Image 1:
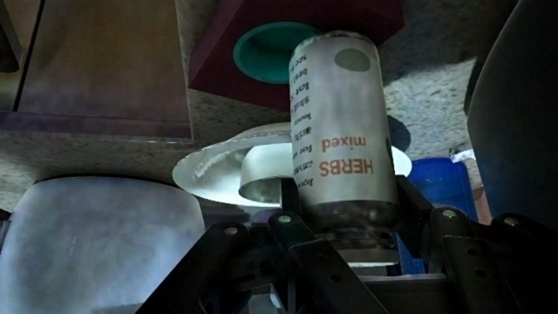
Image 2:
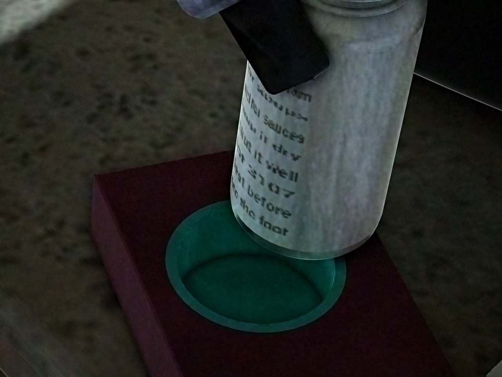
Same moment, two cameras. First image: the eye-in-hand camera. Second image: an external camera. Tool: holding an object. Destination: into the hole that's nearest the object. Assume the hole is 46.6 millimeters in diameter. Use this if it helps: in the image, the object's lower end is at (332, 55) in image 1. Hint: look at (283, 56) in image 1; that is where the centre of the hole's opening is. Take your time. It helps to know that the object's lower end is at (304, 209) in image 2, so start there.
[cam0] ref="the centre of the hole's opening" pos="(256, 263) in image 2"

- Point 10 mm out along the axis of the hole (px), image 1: (283, 72)
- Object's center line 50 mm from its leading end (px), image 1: (340, 144)
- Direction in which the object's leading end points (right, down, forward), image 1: [-0.02, -0.94, 0.34]
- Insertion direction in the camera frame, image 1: [-0.03, -0.94, 0.35]
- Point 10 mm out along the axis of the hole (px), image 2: (259, 239)
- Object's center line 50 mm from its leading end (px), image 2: (326, 86)
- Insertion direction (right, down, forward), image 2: [-0.10, 0.71, 0.70]
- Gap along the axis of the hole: 2 mm
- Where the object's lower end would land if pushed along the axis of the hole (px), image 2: (303, 214)
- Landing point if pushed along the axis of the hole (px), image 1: (332, 52)
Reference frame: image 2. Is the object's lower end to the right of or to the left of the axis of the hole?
Right
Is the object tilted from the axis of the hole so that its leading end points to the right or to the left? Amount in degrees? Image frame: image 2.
Left, 1°
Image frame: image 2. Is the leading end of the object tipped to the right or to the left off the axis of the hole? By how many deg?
Left, 1°
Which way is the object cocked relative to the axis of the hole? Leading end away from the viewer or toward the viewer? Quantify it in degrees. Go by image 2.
Away, 1°
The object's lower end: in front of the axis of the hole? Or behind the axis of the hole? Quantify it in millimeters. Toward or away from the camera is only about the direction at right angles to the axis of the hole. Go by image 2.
Behind, 23 mm
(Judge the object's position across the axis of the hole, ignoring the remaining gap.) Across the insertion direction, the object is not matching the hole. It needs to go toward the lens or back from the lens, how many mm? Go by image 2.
Toward the lens, 23 mm.
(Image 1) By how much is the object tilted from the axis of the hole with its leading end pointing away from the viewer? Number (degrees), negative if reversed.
-1
